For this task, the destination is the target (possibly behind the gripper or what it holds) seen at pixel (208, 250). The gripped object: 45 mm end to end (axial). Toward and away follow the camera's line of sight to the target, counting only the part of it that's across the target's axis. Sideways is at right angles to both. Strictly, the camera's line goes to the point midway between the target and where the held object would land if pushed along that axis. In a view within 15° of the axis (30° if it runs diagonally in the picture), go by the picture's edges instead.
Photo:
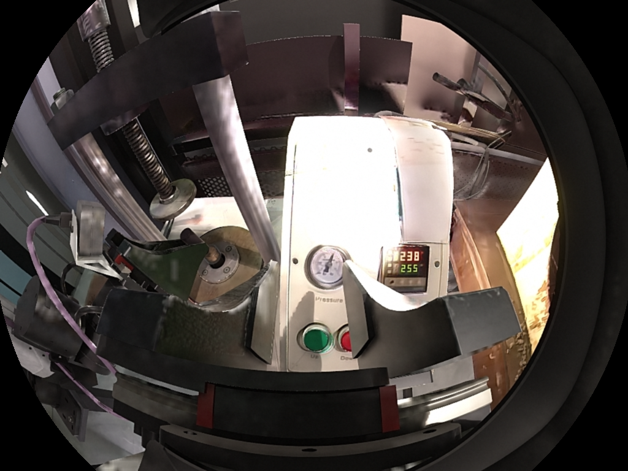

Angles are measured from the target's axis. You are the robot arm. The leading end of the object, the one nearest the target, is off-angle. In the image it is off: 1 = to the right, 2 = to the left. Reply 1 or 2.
1
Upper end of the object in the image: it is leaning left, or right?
left
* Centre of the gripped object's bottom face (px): [204, 250]
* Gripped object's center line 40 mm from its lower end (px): [187, 235]
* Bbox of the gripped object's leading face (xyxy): [199, 245, 209, 256]
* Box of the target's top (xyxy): [201, 243, 216, 258]
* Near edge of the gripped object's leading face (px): [207, 254]
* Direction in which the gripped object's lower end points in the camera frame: [0.18, 0.52, 0.83]
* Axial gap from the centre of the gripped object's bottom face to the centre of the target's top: 5.5 mm
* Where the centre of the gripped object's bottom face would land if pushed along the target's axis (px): [206, 252]
